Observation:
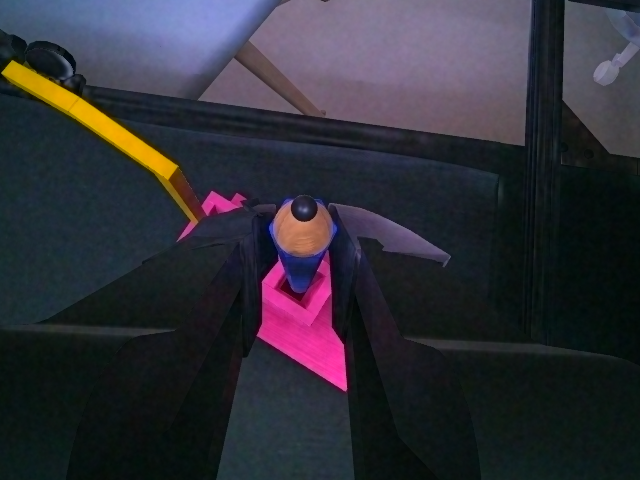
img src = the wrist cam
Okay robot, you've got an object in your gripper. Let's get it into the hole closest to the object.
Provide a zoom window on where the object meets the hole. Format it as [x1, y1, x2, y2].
[240, 240, 340, 340]
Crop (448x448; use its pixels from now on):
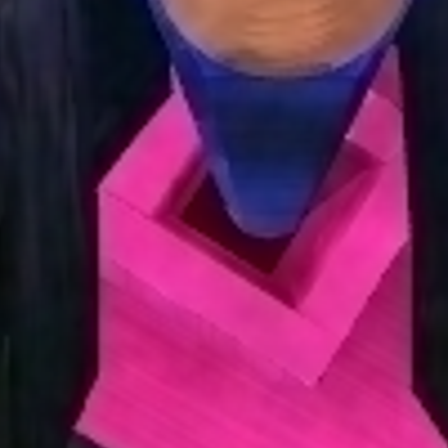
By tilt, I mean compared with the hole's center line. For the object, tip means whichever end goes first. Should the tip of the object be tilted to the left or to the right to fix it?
The tip should be tilted to the left.
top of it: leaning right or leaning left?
left
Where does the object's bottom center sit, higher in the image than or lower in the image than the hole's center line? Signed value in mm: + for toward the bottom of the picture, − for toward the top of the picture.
1
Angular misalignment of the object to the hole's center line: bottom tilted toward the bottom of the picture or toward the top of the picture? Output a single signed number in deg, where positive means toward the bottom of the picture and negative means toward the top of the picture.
-1
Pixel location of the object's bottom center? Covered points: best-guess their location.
(268, 193)
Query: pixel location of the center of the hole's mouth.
(269, 191)
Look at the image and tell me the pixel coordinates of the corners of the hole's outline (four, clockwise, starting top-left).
(243, 77), (382, 165), (295, 306), (154, 217)
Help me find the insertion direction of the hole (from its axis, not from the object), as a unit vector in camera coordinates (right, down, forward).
[-0.10, 0.16, 0.98]
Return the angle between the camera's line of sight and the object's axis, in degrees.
3°
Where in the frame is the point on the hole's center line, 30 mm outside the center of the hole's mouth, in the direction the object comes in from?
(287, 170)
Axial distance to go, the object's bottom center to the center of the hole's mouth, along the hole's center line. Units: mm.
Unclear from nearly end-on: about 0 to 25 mm. A look from the side would settle it.
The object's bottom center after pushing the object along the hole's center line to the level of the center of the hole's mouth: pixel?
(267, 195)
